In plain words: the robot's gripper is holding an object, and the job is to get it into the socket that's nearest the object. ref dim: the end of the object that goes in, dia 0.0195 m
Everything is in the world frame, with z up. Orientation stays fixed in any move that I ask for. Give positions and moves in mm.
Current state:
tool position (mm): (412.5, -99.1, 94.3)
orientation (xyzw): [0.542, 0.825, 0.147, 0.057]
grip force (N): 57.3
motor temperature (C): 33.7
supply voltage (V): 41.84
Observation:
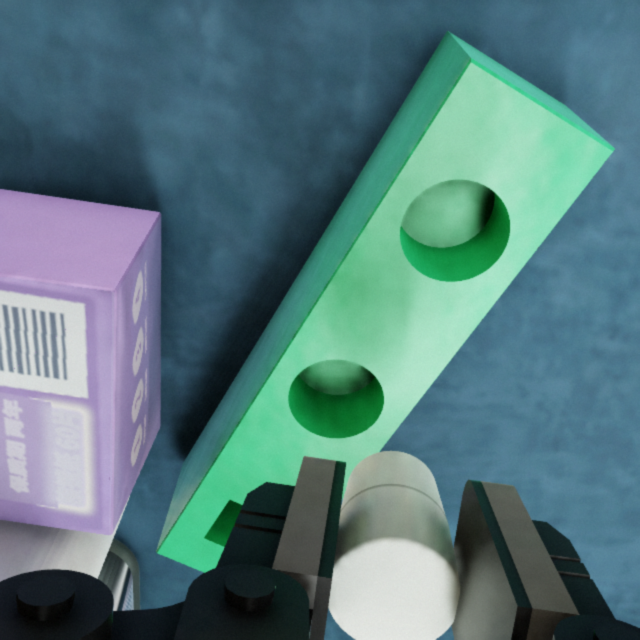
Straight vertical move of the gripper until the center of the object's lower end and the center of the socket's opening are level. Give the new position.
(412.5, -99.1, 61.9)

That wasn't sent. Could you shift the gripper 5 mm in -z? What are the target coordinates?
(412.5, -99.1, 89.3)

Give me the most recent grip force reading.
57.3 N
